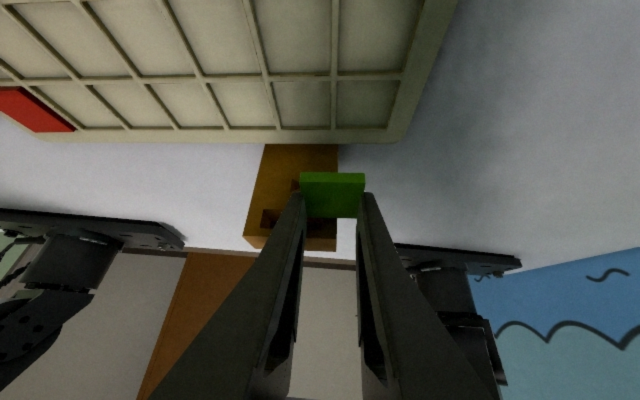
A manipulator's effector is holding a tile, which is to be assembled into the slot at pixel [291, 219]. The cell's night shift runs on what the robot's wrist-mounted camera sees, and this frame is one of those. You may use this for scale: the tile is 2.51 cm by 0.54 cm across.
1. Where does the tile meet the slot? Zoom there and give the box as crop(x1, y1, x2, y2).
crop(250, 90, 490, 330)
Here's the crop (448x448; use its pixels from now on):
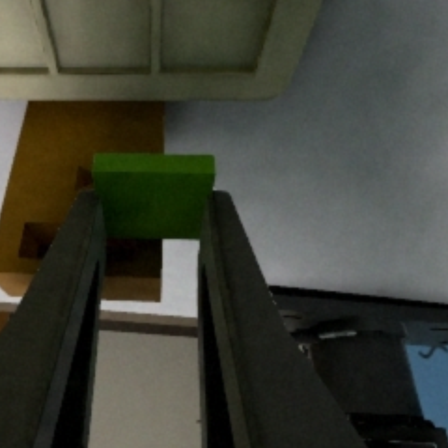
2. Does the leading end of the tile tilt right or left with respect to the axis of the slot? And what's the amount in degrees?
left, 3 degrees
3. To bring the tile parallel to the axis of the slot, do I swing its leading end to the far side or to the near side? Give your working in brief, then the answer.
Leading end at x=152, y=230
20 mm back along its center line: x=153, y=178
If it were straight, that would be at x=151, y=188
The difference has a component of 9.4 px to the far side
At about 3.99 px/mm, that's 9.4 / 3.99 = 2.4 mm
Its rear end leans asin(2.4 / 20) = 7° that way, so its leading end points to the near side
Answer: far side
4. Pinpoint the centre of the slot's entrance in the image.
x=77, y=241
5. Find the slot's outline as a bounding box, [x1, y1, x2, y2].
[17, 222, 135, 261]
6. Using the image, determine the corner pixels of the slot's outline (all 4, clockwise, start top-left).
x=24, y=222, x=135, y=224, x=133, y=261, x=17, y=258
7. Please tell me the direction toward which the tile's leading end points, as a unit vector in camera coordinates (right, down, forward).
[0.03, 0.60, 0.80]
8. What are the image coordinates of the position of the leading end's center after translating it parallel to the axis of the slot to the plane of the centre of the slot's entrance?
x=152, y=237
